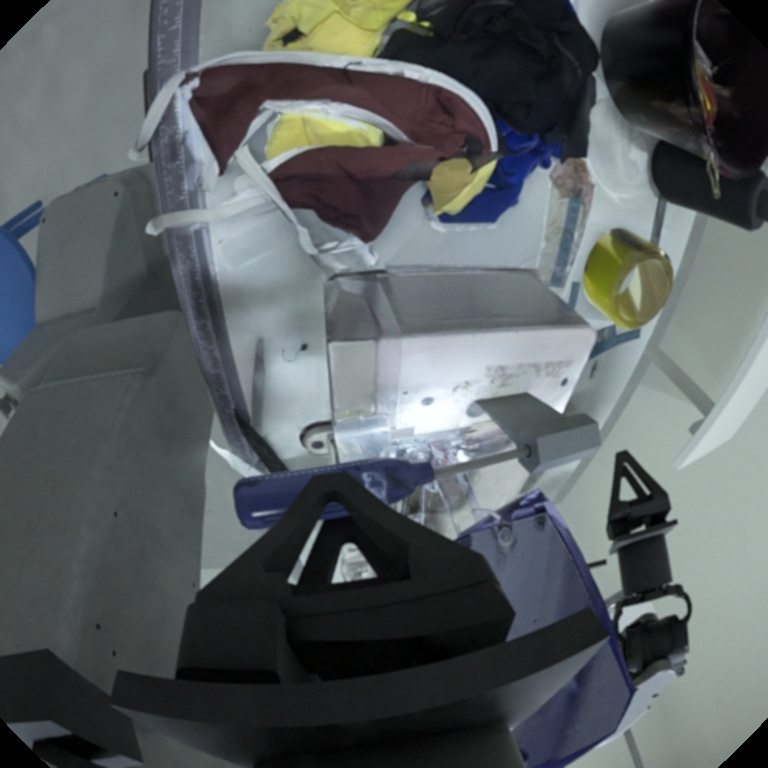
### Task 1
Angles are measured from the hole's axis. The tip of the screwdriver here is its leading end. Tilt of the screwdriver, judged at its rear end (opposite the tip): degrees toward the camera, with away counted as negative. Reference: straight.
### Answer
2°

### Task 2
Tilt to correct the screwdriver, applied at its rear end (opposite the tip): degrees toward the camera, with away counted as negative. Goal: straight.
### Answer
-2°

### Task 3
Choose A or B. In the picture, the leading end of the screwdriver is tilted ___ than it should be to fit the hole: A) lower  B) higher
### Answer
B

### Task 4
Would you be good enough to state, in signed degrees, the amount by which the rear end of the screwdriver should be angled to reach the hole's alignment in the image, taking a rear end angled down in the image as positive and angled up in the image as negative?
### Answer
-2°

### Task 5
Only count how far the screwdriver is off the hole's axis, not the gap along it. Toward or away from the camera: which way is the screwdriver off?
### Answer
Toward the camera

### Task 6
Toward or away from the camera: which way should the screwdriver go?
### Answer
Away from the camera
